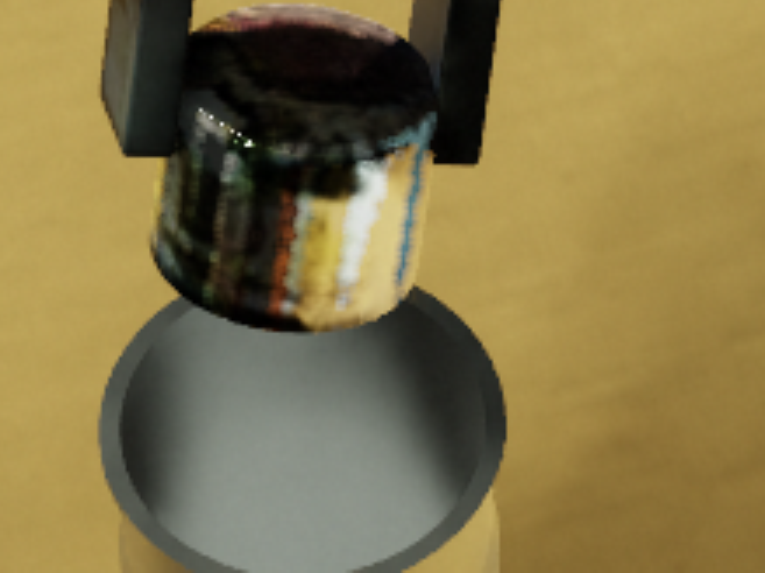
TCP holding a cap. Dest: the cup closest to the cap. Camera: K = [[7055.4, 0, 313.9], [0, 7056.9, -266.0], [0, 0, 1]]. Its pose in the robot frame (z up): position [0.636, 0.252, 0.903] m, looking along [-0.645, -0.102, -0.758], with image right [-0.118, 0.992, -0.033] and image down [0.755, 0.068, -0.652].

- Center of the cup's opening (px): [302, 427]
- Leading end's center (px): [282, 254]
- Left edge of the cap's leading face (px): [147, 245]
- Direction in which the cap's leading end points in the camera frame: [-0.11, 0.85, 0.52]
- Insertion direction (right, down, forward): [0.03, 0.65, 0.76]
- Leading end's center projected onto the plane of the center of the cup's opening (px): [291, 392]
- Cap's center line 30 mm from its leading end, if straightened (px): [274, 122]
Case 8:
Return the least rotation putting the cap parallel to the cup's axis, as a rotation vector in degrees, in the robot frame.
[6, 19, 0]
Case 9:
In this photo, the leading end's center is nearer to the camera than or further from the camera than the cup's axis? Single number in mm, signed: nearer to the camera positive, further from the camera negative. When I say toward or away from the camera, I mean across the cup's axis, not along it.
-6.3
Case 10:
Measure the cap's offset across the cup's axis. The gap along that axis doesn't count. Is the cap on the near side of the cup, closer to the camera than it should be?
No
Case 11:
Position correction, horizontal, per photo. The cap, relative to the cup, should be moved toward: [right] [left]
Right
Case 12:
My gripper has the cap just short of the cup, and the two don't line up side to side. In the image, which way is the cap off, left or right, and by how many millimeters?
Left, 1.3 mm
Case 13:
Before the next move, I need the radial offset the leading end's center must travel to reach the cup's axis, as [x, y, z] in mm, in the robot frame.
[6.0, 2.3, 0.0]
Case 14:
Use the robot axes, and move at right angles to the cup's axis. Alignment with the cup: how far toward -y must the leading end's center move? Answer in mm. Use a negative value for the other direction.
-2.3
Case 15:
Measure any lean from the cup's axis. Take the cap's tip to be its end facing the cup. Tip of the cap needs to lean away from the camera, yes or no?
Yes
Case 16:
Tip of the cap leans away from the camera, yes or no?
No
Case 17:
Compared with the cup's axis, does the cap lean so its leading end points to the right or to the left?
Left
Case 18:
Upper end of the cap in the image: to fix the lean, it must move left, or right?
left
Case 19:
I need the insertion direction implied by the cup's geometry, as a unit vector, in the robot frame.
[0.00, 0.00, -1.00]
